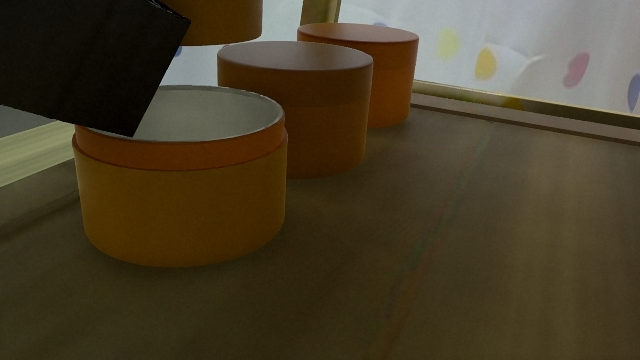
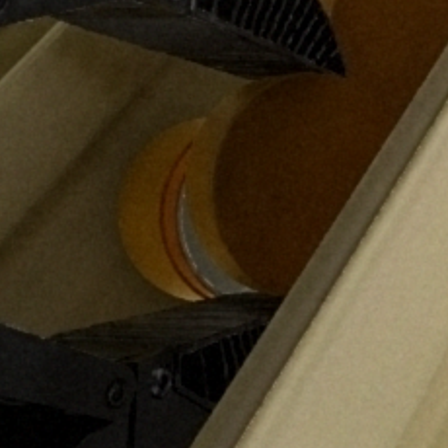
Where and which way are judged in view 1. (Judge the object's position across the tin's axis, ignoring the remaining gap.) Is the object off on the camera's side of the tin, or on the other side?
the other side

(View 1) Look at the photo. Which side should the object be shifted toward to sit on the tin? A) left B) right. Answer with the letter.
B
